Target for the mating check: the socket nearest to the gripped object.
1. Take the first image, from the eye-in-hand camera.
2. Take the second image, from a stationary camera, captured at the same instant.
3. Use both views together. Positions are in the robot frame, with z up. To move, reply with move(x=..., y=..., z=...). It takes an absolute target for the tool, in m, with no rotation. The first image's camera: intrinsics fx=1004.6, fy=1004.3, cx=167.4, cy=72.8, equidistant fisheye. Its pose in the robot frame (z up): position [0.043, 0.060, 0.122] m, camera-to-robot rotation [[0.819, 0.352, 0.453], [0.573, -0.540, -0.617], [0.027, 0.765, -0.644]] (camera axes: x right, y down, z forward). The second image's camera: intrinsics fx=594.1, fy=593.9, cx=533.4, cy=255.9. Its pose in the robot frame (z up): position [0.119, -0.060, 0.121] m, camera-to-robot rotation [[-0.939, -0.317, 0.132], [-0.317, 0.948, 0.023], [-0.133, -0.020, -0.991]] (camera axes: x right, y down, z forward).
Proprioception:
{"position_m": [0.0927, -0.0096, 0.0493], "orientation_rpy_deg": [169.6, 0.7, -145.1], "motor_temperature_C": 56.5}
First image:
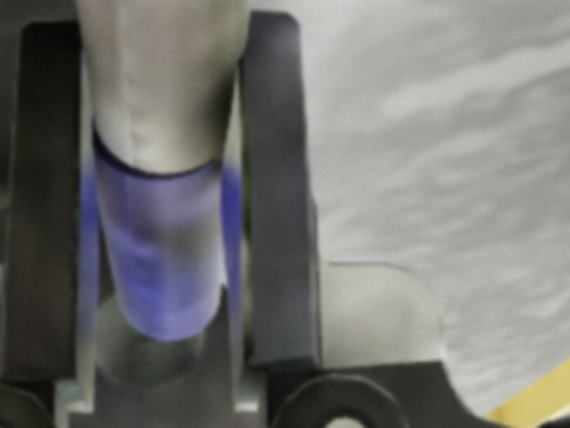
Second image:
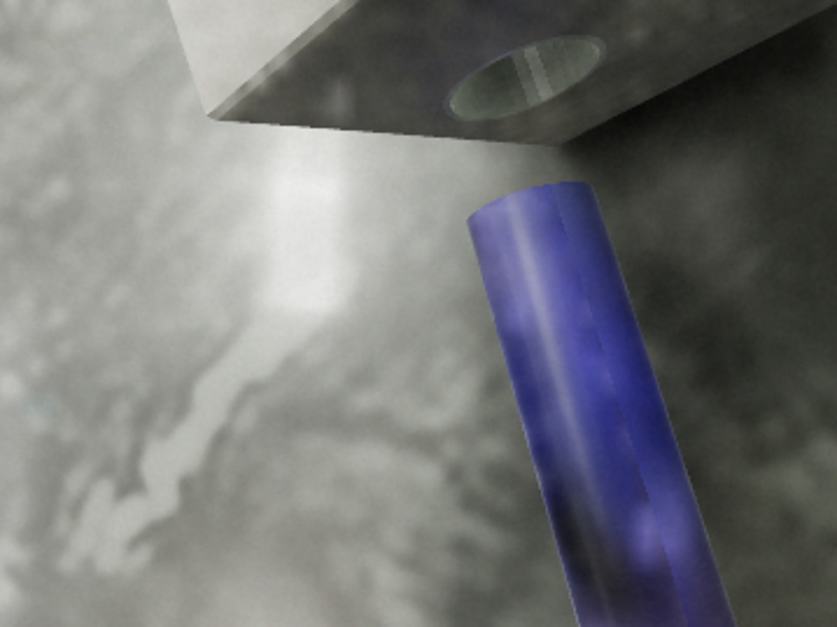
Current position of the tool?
[0.0927, -0.0096, 0.0493]
